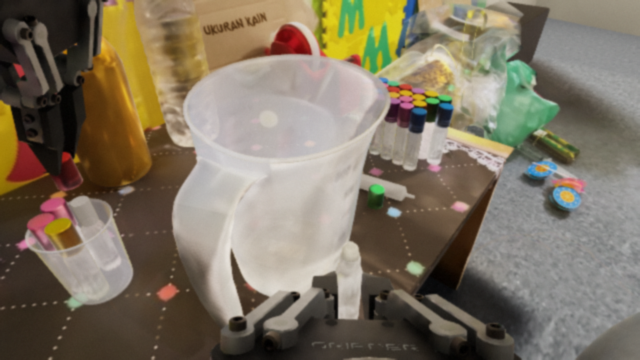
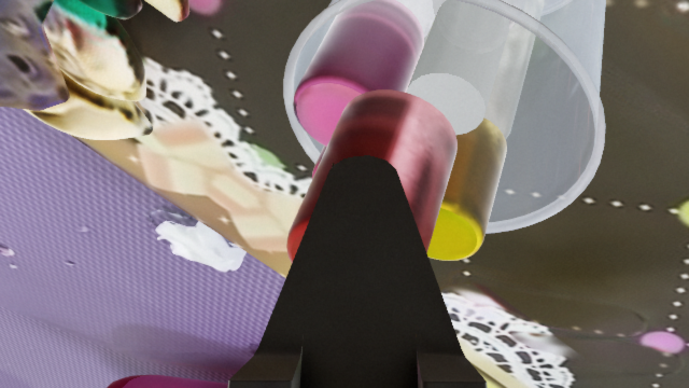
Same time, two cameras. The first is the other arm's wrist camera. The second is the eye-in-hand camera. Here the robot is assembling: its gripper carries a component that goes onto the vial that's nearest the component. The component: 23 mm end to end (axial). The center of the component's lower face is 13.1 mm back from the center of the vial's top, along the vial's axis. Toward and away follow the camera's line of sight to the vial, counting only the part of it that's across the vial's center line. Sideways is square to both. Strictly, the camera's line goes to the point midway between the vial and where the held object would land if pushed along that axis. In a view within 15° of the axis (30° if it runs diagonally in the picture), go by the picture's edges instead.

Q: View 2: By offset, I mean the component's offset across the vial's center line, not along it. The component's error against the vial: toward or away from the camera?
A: Toward
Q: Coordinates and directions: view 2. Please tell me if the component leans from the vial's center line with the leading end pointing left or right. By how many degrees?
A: 0°
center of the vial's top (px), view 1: [79, 201]
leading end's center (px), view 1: [70, 183]
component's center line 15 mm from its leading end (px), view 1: [61, 167]
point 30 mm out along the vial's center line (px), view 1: [62, 168]
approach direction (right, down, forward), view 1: [0.00, 0.79, 0.61]
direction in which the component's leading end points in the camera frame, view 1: [0.00, 0.79, 0.61]
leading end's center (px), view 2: [398, 136]
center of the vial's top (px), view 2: [444, 105]
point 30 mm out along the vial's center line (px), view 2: [392, 257]
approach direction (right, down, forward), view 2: [0.30, -0.73, 0.62]
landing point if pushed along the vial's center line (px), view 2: [420, 77]
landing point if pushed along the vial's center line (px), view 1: [77, 197]
